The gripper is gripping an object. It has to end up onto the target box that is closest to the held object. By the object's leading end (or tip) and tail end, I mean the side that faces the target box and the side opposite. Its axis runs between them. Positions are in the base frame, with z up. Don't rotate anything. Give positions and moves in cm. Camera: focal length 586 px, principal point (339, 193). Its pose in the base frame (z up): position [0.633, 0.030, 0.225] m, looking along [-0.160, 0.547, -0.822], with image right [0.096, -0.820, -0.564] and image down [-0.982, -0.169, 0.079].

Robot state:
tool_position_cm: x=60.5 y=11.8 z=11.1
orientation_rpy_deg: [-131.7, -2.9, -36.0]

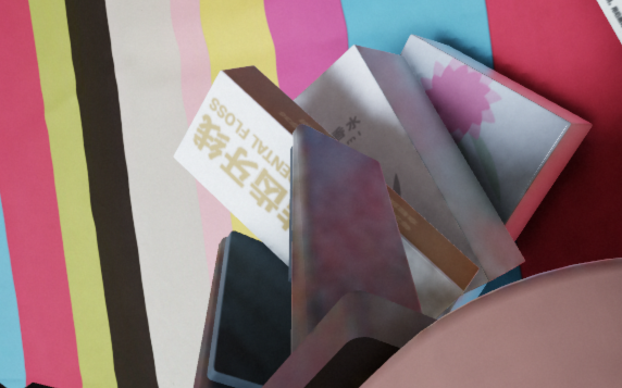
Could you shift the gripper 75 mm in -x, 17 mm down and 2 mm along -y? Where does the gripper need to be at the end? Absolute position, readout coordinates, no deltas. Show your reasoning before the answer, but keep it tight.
Now at x=60.5 y=11.8 z=11.1
Move by x=-7.5 y=-0.2 z=-1.7
x: 60.5 - 7.5 = 53.0
y: 11.8 - 0.2 = 11.6
z: 11.1 - 1.7 = 9.4
=> x=53.0 y=11.6 z=9.4
